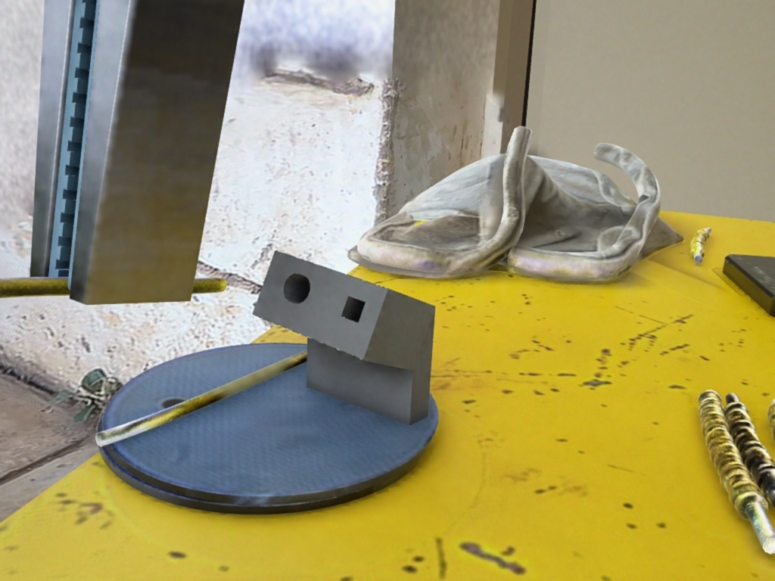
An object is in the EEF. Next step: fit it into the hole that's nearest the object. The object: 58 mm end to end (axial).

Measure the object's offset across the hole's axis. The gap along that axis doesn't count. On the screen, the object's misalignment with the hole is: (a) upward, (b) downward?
(b) downward

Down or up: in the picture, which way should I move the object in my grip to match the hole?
up

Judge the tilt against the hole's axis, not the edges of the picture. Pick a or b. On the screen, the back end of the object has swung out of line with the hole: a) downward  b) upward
a

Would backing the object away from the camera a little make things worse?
Yes

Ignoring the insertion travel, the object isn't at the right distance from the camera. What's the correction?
Bring it closer to the camera.
